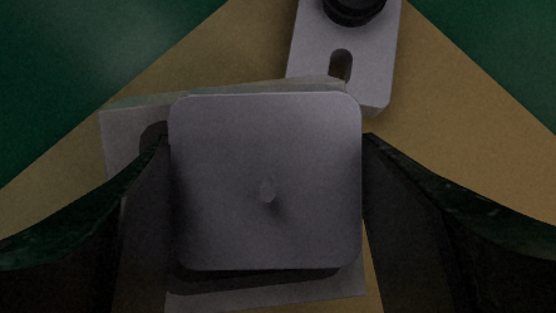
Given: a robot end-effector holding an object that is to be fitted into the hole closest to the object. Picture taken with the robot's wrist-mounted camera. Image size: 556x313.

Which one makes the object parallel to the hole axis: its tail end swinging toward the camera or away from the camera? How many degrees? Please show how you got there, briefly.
Leading end at [262, 164]
30 mm back along its center line: [267, 193]
If it were straight, that would be at [269, 191]
The difference has a component of 0.9 px away from the camera
At about 3.67 px/mm, that's 0.9 / 3.67 = 0.2 mm
Its tail end leans asin(0.2 / 30) = 0° that way
Answer: 0°
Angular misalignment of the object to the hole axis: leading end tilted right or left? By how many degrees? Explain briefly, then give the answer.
Leading end at [262, 164]
30 mm back along its center line: [267, 193]
If it were straight, that would be at [269, 191]
The difference has a component of 2.5 px left
At about 3.75 px/mm, that's 2.5 / 3.75 = 0.7 mm
Its tail end leans asin(0.7 / 30) = 1° that way, so its leading end points right
Answer: Right, 1°
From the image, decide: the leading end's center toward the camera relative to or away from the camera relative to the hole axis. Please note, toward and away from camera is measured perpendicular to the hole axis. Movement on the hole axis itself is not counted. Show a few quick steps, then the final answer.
Leading end at [262, 164], hole at [242, 201]
Gap along the axis ≈ 4.7 mm
Pushed straight in, it lands at [262, 160]
Its miss has a component of 38.0 px toward the camera
Scale that way ≈ 2.88 px/mm
Offset = 38.0 / 2.88 = 13.2 mm
Answer: Toward
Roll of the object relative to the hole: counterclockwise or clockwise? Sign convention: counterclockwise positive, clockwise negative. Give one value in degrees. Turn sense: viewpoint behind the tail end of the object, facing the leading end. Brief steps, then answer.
Across its leading end, its midline runs from [179, 165] to [346, 162]
Matched to the hole, that would run from [180, 173] to [346, 154]
So it's rolled about 5° clockwise
Answer: -5
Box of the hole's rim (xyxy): [150, 115, 332, 285]
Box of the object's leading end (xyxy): [176, 83, 347, 241]
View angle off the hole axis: 18°
